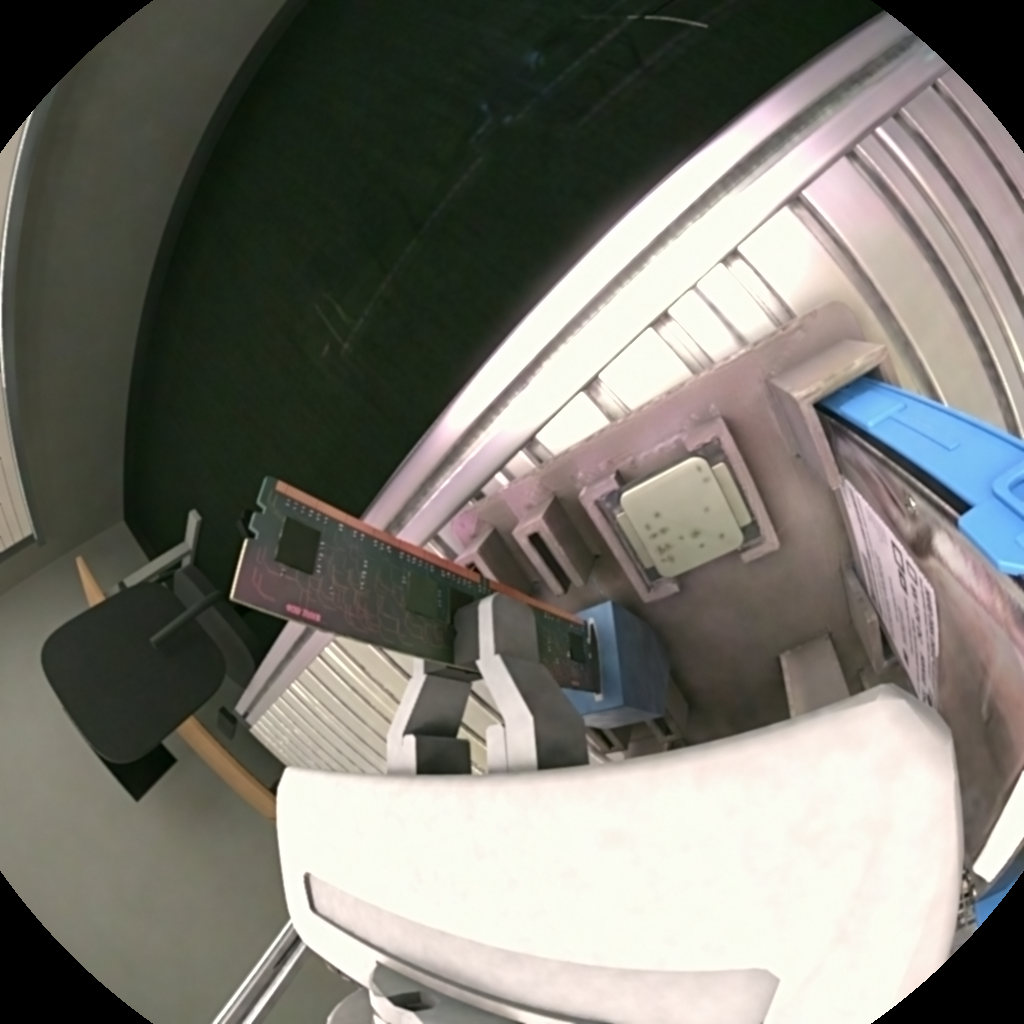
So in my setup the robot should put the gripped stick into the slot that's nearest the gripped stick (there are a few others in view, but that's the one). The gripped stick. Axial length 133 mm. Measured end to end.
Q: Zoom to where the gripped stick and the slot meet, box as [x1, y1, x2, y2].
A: [390, 520, 660, 790]
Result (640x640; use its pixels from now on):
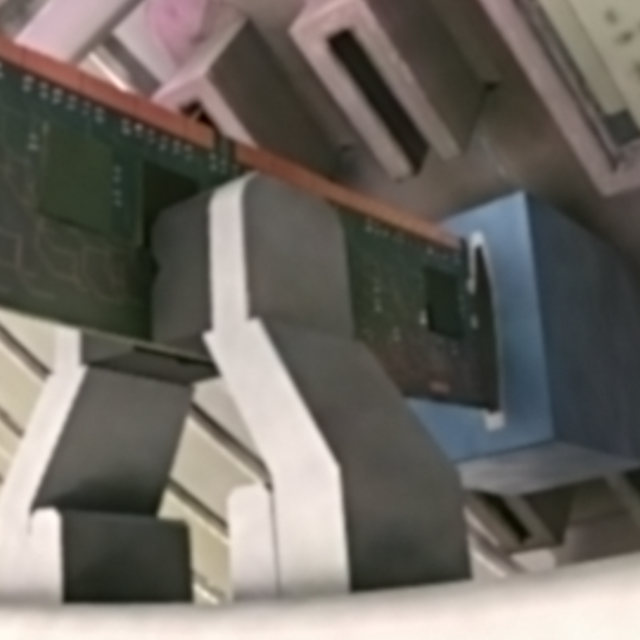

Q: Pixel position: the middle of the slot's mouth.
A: [485, 327]

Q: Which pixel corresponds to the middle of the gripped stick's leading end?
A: [475, 322]

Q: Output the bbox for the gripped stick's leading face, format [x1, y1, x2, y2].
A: [461, 239, 490, 410]

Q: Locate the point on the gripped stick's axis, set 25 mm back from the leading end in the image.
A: [391, 298]

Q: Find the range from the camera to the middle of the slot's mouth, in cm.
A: 18.0 cm

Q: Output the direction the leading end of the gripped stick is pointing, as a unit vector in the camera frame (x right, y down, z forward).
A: [0.65, 0.40, 0.64]

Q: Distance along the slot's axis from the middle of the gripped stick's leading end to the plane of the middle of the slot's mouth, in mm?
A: 3 mm

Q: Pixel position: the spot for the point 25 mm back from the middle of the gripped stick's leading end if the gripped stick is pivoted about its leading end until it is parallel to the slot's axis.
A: [390, 286]

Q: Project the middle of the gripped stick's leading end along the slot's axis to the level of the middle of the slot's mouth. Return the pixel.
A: [485, 327]

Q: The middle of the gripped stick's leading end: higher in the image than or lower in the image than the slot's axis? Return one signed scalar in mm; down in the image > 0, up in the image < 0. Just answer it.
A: 0

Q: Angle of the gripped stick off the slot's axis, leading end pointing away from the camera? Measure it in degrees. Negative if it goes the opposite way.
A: 3

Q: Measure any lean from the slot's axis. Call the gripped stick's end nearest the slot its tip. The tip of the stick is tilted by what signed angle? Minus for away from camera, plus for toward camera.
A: -3°

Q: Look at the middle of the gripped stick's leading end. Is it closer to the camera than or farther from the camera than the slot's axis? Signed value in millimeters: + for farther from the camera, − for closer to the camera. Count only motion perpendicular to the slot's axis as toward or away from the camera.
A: 0

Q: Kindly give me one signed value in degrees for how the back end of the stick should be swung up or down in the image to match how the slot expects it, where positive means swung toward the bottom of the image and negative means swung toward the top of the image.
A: -4°
